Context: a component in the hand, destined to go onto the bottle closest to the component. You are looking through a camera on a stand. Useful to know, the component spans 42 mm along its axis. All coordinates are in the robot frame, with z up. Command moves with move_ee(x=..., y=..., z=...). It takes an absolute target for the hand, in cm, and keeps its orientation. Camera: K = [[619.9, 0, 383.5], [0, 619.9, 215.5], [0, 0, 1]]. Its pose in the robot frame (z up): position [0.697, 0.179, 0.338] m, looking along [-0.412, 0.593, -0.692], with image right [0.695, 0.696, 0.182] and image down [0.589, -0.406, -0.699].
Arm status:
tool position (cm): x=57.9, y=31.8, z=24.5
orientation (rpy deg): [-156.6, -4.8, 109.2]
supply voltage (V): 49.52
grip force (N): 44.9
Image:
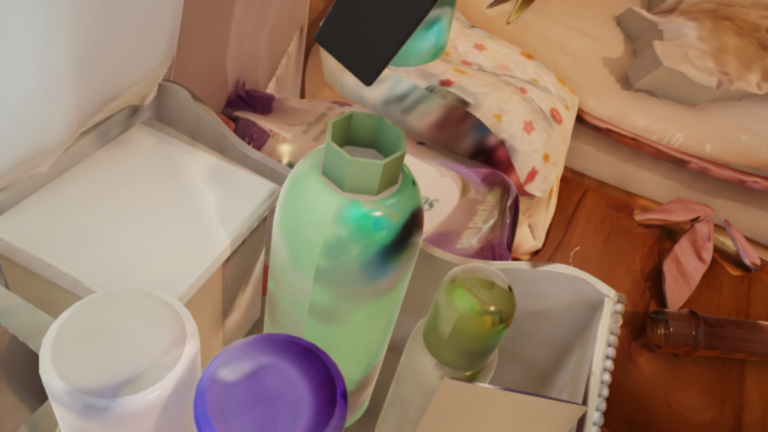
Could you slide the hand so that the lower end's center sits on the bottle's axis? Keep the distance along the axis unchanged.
move_ee(x=58.7, y=30.4, z=24.5)
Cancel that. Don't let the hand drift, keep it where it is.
move_ee(x=57.9, y=31.8, z=24.5)
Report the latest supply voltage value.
49.52 V
